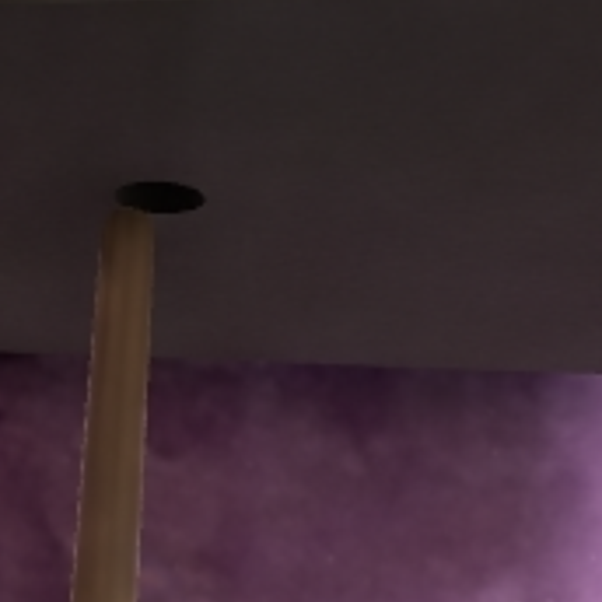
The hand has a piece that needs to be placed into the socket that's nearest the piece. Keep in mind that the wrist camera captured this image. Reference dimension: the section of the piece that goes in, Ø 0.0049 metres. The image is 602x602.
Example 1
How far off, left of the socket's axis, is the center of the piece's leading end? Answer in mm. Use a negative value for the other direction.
2
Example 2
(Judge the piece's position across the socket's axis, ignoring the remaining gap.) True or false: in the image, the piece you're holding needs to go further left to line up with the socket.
False
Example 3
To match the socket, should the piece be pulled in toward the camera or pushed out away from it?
Pushed out
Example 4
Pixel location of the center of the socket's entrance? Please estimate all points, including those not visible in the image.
(158, 198)
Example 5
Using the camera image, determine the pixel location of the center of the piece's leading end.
(129, 211)
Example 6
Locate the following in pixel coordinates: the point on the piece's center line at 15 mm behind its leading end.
(116, 401)
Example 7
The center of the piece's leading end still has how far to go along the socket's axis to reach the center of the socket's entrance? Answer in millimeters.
2 mm
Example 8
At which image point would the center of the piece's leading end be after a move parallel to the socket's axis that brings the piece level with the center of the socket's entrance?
(131, 187)
